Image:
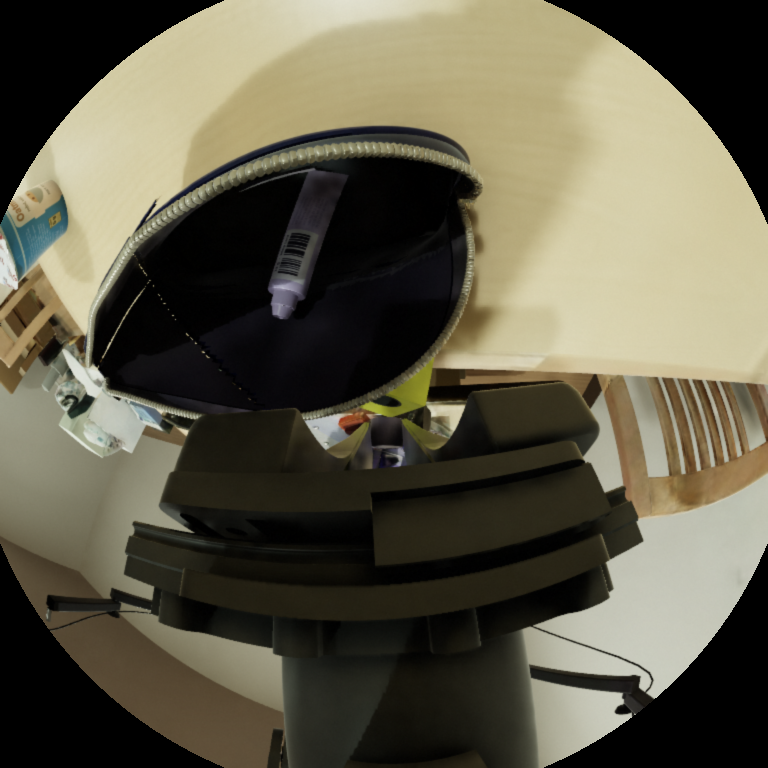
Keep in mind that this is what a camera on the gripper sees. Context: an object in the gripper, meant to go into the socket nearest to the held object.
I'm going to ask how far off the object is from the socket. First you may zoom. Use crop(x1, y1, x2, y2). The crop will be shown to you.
crop(320, 370, 420, 470)
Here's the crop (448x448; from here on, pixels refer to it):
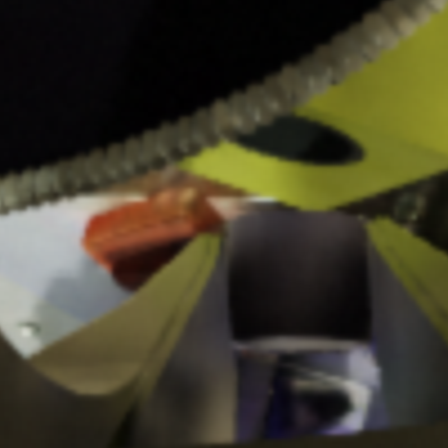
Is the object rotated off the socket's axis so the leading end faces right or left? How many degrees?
12° left
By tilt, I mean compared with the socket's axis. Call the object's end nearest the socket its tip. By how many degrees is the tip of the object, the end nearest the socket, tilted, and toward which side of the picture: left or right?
12° to the left
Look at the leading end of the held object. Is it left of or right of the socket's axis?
Right
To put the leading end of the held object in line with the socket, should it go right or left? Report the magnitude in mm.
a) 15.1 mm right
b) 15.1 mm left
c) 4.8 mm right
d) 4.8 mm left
d
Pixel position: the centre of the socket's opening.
(282, 137)
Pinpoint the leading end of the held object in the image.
(300, 225)
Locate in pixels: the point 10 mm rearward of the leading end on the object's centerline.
(299, 305)
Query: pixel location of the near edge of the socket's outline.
(285, 115)
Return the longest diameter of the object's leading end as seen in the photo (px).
146
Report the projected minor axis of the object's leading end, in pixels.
30
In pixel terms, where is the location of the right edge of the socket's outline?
(352, 153)
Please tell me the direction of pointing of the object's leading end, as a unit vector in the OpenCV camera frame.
[0.02, -0.94, 0.33]
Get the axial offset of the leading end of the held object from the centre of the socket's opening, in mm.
11.7
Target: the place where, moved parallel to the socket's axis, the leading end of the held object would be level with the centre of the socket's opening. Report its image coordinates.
(321, 136)
